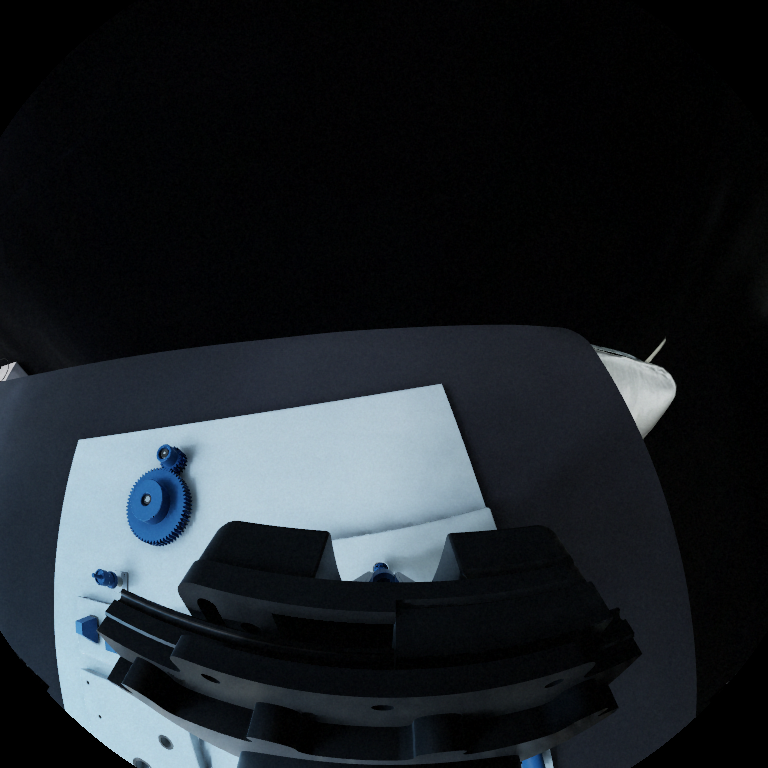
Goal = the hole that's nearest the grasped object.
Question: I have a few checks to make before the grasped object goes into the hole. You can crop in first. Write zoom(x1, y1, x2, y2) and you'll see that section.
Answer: zoom(330, 510, 430, 610)
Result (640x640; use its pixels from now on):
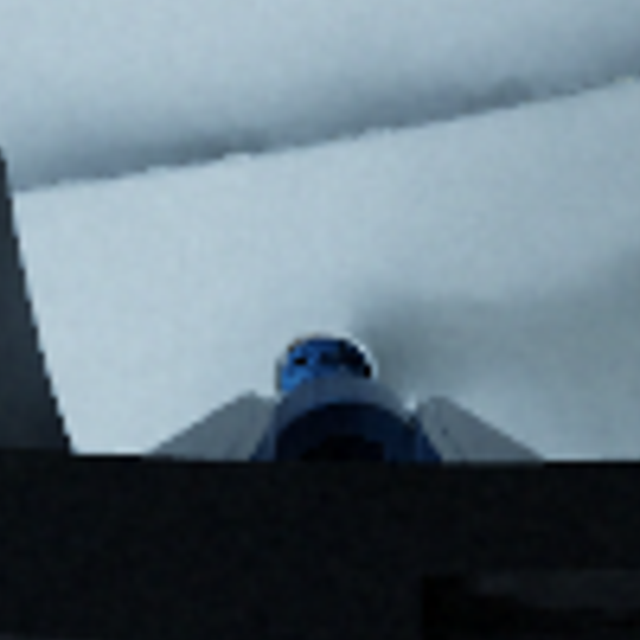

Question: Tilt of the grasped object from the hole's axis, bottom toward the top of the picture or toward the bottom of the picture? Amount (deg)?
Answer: 21° up

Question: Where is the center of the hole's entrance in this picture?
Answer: (325, 377)

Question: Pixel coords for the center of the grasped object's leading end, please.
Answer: (326, 375)

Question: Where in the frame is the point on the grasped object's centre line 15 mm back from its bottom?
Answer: (336, 424)

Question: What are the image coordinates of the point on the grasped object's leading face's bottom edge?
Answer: (325, 416)

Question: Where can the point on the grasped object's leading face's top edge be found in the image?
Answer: (327, 333)

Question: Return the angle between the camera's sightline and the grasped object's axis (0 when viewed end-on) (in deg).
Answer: 17

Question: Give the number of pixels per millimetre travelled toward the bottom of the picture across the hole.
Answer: 10.4

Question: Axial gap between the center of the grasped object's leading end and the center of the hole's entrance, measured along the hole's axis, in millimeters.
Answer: Hard to tell from nearly end-on: roughly 0 to 13 mm. A side view would help.

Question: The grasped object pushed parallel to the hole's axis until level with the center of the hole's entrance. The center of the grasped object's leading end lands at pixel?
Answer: (327, 379)

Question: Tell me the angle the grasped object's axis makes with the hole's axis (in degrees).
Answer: 21
